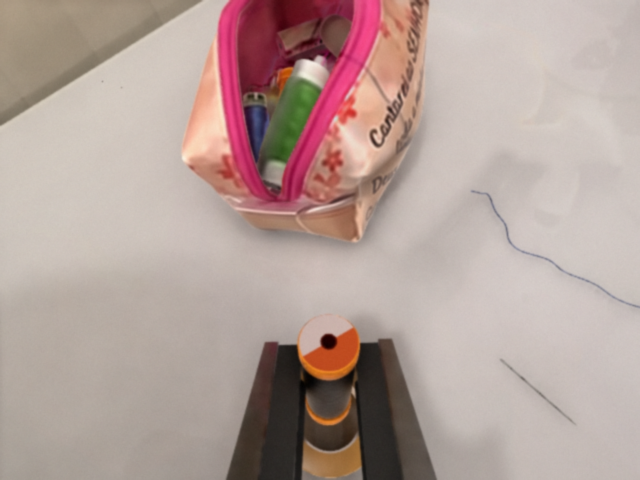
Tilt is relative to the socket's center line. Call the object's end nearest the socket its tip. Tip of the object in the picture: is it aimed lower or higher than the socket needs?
lower

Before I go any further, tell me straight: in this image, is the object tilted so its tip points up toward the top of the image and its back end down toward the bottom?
No

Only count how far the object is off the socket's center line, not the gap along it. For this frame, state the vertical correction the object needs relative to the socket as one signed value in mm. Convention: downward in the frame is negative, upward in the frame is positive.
-4.0 mm
